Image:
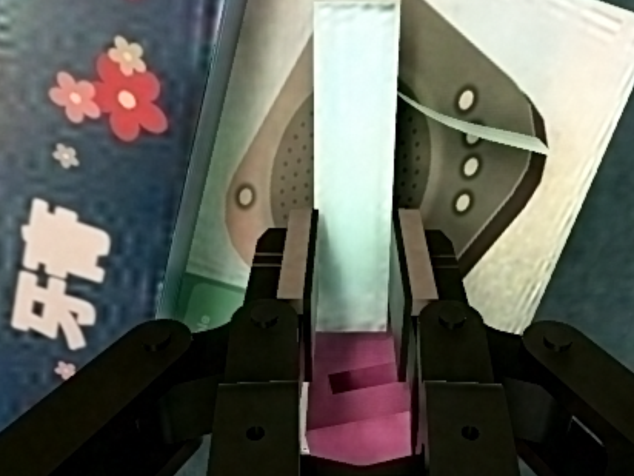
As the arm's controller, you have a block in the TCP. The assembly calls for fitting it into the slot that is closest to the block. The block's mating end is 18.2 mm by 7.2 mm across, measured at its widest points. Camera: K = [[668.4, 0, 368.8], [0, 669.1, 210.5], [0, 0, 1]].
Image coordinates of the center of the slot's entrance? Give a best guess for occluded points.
[368, 376]
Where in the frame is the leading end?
[351, 326]
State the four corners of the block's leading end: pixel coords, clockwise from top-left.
[318, 318], [387, 321], [386, 335], [315, 332]
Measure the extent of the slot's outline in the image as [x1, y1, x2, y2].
[327, 359, 411, 395]
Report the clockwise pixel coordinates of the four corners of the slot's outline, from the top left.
[327, 374], [407, 359], [411, 379], [327, 395]
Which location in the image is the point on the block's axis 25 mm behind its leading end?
[352, 235]
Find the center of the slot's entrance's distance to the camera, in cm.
16.3 cm
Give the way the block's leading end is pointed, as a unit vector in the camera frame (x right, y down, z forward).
[-0.02, 0.94, 0.33]
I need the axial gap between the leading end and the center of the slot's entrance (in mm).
5.9
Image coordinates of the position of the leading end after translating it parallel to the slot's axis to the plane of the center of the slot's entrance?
[356, 346]
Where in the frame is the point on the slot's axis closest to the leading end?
[364, 355]
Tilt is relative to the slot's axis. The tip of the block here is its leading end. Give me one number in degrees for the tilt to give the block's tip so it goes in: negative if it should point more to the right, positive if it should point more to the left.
-11°
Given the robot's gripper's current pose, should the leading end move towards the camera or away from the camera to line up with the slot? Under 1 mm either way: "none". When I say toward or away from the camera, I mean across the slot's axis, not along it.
Towards
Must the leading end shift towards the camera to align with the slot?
Yes
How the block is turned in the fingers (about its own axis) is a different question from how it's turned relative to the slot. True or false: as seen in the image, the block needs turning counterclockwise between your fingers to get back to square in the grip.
True
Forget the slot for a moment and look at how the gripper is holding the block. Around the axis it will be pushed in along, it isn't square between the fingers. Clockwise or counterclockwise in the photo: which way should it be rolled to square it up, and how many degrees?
counterclockwise, 5 degrees
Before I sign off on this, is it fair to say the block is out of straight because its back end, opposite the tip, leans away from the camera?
No
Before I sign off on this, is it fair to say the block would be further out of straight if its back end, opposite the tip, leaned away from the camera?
No
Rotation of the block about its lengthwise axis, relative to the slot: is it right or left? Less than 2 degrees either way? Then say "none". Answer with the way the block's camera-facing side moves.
Left
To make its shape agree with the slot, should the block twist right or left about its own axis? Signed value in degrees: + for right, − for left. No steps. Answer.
6
